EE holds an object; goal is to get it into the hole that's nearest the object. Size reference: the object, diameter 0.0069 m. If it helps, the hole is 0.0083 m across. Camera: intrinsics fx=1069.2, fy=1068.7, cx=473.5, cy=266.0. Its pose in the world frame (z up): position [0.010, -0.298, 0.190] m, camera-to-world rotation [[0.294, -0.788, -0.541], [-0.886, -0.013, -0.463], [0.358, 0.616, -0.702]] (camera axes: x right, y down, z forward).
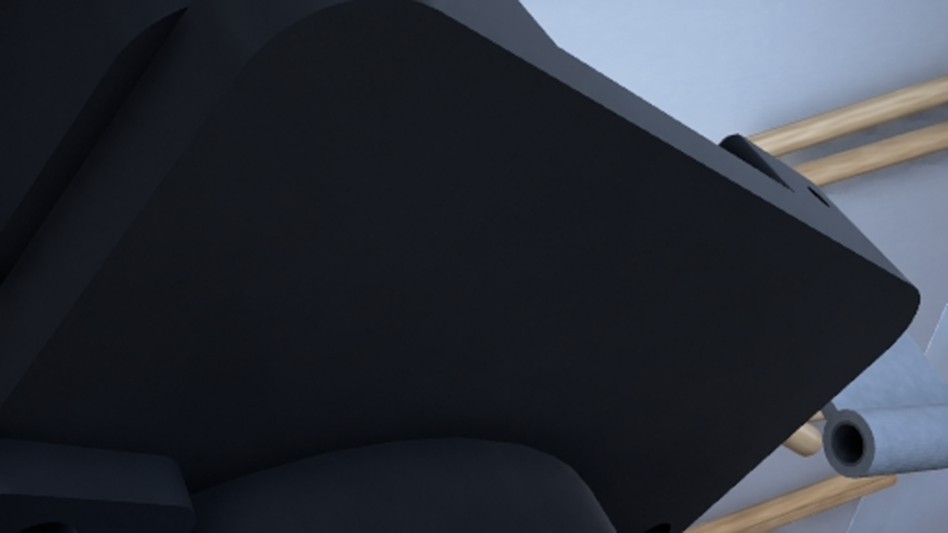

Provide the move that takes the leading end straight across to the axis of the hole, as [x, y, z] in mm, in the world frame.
[4.6, 0.0, 4.9]
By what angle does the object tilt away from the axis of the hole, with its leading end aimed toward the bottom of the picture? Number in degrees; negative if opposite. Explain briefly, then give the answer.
Leading end at [810, 443]
10 mm back along its center line: [783, 427]
If it were straight, that would be at [776, 446]
The difference has a component of 18.1 px toward the top of the picture
At about 4.75 px/mm, that's 18.1 / 4.75 = 3.8 mm
Its tail end leans asin(3.8 / 10) = 22° that way, so its leading end points toward the bottom of the picture
=> 22
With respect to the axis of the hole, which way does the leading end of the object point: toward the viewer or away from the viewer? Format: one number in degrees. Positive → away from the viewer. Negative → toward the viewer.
13
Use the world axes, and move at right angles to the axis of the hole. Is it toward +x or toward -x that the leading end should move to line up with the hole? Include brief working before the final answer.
Move toward the bottom of the picture ≈ 0.8 mm, along [-0.64, 0.00, 0.77]
Move away from the viewer ≈ -6.7 mm, along [-0.77, 0.00, -0.64]
x: 0.8 × -0.64 + -6.7 × -0.77 = 4.6 mm
=> +x
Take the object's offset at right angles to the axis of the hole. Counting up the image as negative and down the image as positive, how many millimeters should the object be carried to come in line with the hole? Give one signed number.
+0.8 mm
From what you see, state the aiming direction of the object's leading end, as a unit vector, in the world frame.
[-0.40, -0.90, 0.16]
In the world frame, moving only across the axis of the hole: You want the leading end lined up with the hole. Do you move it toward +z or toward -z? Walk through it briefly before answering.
Move toward the bottom of the picture ≈ 0.8 mm, along [-0.64, 0.00, 0.77]
Move away from the viewer ≈ -6.7 mm, along [-0.77, 0.00, -0.64]
z: 0.8 × 0.77 + -6.7 × -0.64 = 4.9 mm
=> +z
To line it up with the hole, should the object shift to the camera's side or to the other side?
the camera's side
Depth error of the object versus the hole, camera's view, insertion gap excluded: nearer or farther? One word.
farther
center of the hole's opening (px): [848, 443]
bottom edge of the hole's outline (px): [851, 463]
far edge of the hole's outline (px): [833, 444]
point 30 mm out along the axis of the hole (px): [740, 453]
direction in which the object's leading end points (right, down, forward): [0.74, 0.43, 0.52]
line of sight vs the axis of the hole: 44°
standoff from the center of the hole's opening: 4.2 mm
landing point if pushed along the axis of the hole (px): [824, 441]
